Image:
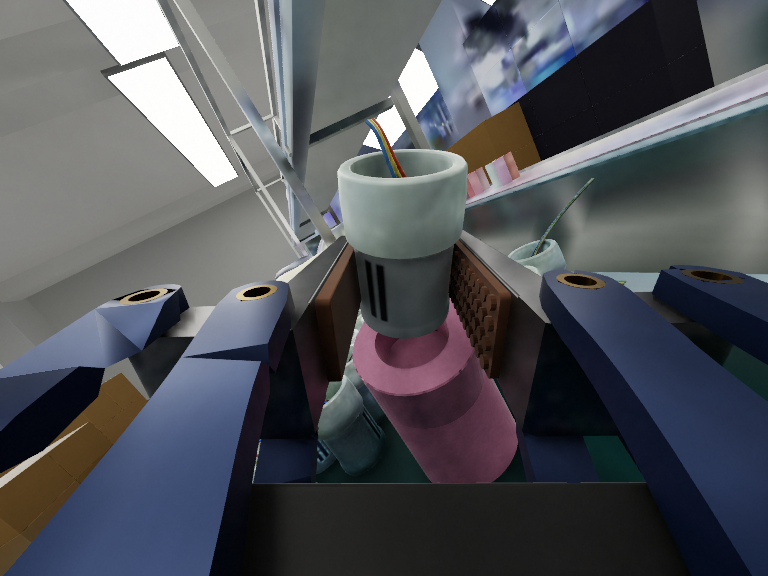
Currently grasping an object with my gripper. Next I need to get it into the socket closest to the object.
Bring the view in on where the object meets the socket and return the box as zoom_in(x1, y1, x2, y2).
zoom_in(190, 40, 580, 430)
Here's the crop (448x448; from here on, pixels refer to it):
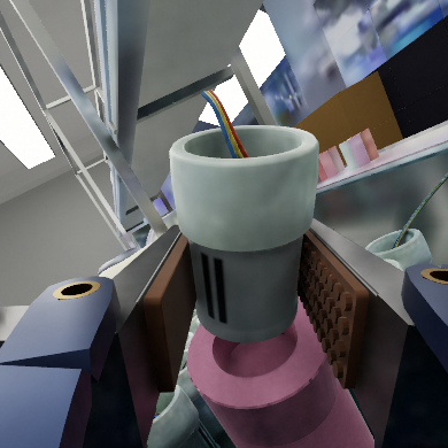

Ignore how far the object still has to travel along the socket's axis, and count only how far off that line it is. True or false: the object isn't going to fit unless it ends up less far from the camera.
False

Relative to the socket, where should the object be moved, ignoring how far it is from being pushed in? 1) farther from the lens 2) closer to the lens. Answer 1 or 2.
1

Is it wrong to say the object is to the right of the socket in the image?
No

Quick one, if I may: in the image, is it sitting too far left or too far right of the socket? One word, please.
right

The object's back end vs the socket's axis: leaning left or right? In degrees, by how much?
Right, 15 degrees

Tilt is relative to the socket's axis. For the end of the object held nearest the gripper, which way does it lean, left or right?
right
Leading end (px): (245, 306)
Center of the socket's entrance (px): (253, 339)
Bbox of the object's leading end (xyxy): [196, 276, 296, 344]
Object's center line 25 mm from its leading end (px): (244, 241)
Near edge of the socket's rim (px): (267, 373)
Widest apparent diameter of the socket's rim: 88 px
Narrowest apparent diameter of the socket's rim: 66 px
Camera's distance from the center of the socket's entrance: 12.4 cm
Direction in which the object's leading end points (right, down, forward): [0.06, 0.79, 0.61]
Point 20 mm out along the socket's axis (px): (238, 303)
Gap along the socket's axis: 22 mm
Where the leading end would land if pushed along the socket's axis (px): (261, 346)
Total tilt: 15 degrees
